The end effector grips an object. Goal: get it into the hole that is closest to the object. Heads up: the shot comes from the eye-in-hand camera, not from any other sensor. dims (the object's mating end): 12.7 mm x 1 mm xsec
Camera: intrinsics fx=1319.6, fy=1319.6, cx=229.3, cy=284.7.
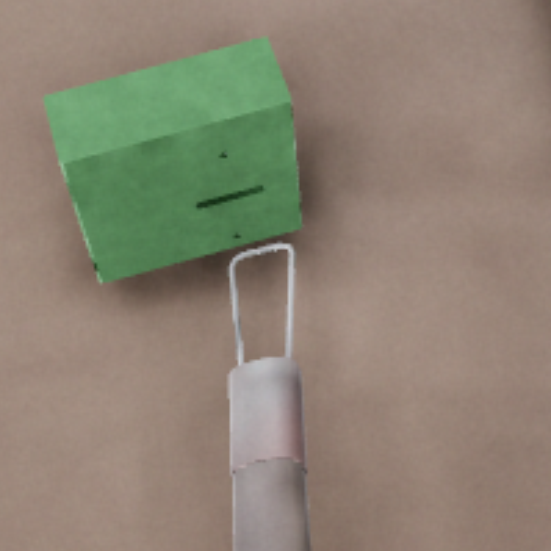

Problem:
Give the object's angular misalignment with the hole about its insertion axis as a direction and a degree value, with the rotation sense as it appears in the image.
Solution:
anticlockwise 13.7 deg
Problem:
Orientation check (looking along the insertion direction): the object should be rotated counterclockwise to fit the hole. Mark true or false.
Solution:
False
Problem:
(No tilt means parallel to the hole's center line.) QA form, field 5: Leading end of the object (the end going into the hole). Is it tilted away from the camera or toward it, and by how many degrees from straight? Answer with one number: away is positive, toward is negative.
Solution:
9.1°
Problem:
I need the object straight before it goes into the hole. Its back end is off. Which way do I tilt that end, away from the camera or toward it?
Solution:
Away from the camera.
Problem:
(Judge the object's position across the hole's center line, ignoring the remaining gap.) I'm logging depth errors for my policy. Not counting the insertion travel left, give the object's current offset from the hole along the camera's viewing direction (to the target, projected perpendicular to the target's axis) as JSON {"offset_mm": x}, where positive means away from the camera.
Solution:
{"offset_mm": -1.8}
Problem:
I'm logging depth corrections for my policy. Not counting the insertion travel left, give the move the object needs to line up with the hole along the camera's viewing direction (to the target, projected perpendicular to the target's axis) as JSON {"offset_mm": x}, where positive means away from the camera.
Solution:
{"offset_mm": 1.8}
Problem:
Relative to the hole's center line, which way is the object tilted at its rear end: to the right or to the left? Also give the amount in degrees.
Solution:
12.3° left
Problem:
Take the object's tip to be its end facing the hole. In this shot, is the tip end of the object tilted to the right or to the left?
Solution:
It's tilted to the right.
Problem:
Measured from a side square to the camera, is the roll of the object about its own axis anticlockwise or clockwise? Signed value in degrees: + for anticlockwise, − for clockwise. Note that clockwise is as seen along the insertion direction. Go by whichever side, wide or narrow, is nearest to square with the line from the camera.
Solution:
17.6
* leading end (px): (261, 248)
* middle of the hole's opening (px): (230, 197)
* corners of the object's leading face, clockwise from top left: (231, 253), (289, 239), (291, 242), (233, 257)
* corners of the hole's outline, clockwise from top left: (195, 203), (265, 184), (266, 190), (196, 210)
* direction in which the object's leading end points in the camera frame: [-0.02, -0.77, 0.64]
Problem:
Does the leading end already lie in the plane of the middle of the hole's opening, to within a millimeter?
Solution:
no
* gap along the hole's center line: 14.4 mm
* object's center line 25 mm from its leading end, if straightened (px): (300, 362)
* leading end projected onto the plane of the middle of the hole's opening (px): (240, 187)
